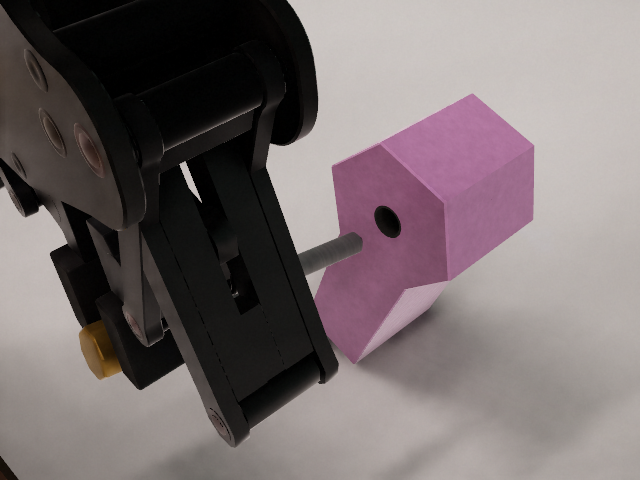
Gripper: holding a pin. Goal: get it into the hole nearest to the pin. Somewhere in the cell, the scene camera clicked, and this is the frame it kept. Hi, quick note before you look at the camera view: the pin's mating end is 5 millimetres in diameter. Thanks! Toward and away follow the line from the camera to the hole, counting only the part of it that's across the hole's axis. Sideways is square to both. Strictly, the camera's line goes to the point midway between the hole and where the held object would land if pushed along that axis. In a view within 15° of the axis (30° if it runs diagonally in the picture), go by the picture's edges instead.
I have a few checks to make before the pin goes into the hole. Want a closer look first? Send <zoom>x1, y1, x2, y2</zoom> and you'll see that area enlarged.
<zoom>270, 170, 420, 320</zoom>
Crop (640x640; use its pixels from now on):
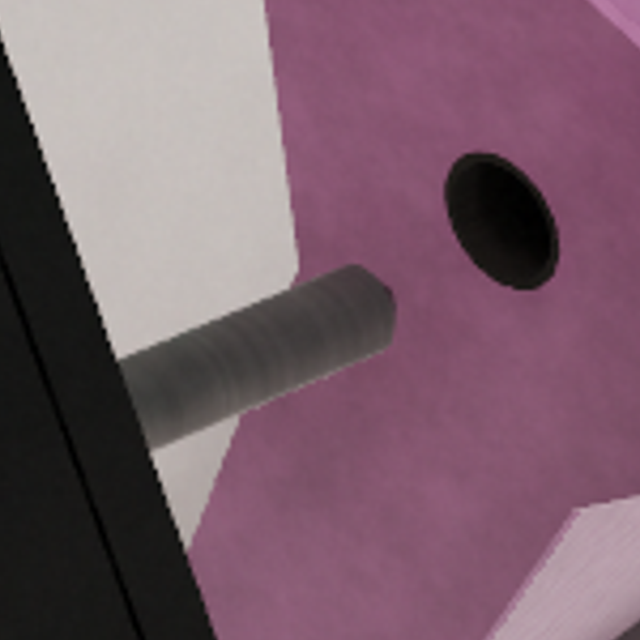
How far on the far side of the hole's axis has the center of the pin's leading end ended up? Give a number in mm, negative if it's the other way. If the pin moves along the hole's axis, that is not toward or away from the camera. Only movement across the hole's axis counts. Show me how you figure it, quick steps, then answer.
Leading end at (382, 300), hole at (501, 221)
Gap along the axis ≈ 8.3 mm
Pushed straight in, it lands at (486, 235)
Its miss has a component of 20.0 px further from the camera
Scale that way ≈ 11.5 px/mm
Offset = 20.0 / 11.5 = 1.7 mm
=> 1.7
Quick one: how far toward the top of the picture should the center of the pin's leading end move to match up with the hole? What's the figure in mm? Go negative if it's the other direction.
0.2
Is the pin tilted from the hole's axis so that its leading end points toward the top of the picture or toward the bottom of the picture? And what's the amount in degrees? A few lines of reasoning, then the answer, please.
Leading end at (382, 300)
10 mm back along its center line: (237, 362)
If it were straight, that would be at (248, 383)
The difference has a component of 24.2 px toward the top of the picture
At about 19.48 px/mm, that's 24.2 / 19.48 = 1.2 mm
Its back end leans asin(1.2 / 10) = 7° that way, so its leading end points toward the bottom of the picture
=> 7 degrees down
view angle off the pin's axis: 54 degrees
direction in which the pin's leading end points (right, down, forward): [0.77, -0.32, 0.55]
